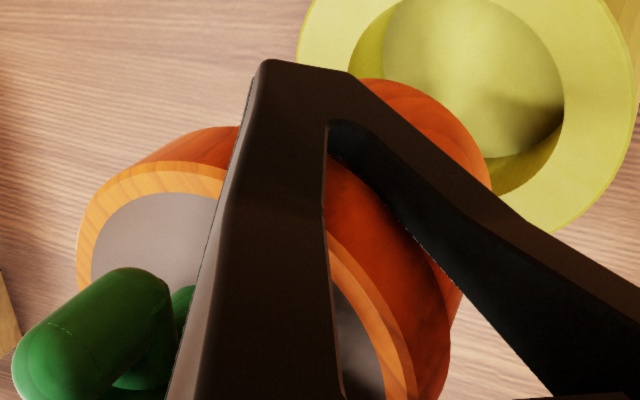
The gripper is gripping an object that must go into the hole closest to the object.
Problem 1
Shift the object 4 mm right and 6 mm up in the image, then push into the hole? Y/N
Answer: No. Swing the object's back end 3.3 degrees right, pivoting on its leading end. Then make that move, and guide it straight in.
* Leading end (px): (385, 182)
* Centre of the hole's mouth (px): (448, 103)
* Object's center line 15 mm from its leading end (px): (352, 217)
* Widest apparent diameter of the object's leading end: 222 px
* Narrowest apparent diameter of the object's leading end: 180 px
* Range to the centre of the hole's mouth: 17.1 cm
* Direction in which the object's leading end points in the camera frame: [0.47, -0.44, 0.76]
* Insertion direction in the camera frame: [0.42, -0.48, 0.77]
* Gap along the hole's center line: 30 mm
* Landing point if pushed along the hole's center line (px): (431, 123)
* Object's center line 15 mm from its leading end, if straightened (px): (356, 219)
